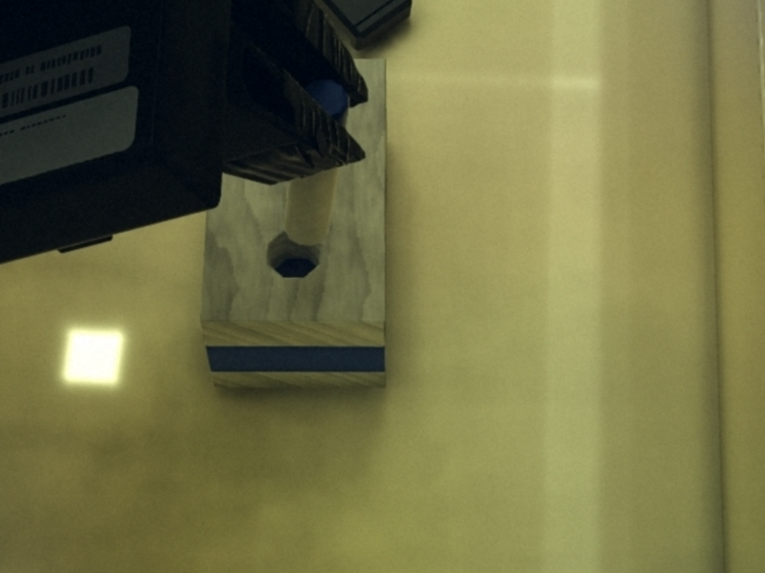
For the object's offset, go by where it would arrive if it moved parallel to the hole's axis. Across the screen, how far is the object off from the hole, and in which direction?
3 mm to the right
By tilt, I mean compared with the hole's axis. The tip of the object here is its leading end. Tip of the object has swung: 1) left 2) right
1
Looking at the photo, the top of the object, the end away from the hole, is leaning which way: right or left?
right
